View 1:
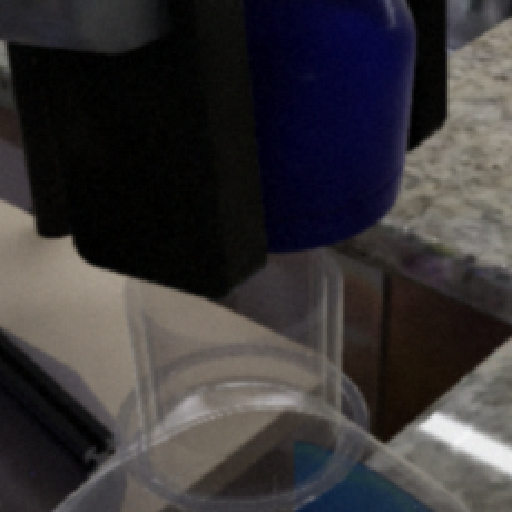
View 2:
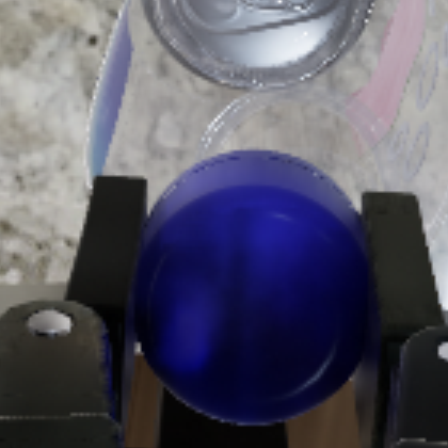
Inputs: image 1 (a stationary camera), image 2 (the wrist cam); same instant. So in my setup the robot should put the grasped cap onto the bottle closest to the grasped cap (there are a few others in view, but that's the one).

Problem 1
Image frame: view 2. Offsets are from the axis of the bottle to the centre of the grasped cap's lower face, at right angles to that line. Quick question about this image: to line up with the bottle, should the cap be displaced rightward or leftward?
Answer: It should be displaced rightward.
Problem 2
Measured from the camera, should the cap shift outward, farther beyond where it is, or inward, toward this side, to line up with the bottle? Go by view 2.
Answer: Outward
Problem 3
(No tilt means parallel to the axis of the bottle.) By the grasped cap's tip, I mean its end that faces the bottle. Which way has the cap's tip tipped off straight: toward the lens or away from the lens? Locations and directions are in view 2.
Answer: Away from the lens, by 3.9°.
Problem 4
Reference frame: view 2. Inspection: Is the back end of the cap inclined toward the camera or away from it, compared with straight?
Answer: The back end is inclined 3.9° toward the camera.
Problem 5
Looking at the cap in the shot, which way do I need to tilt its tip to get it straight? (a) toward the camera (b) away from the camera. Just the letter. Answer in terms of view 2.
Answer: a
